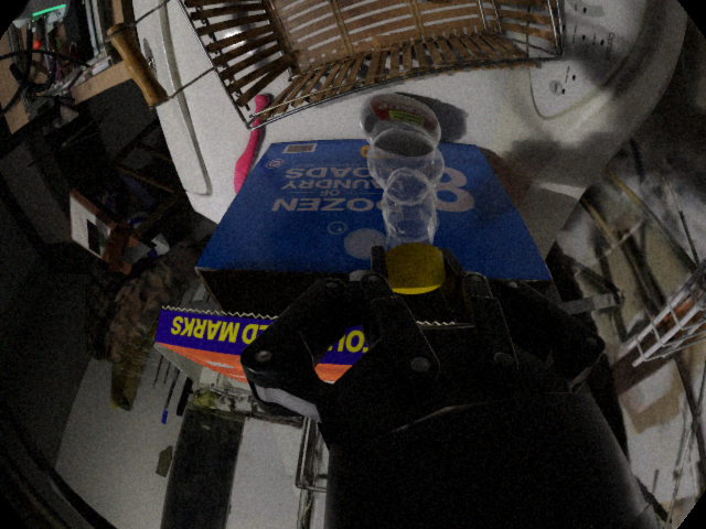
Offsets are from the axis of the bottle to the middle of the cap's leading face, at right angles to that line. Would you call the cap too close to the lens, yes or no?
No

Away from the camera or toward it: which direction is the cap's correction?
Toward the camera.

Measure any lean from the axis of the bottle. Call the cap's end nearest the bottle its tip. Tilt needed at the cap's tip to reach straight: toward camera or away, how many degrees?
Away, 13.8°
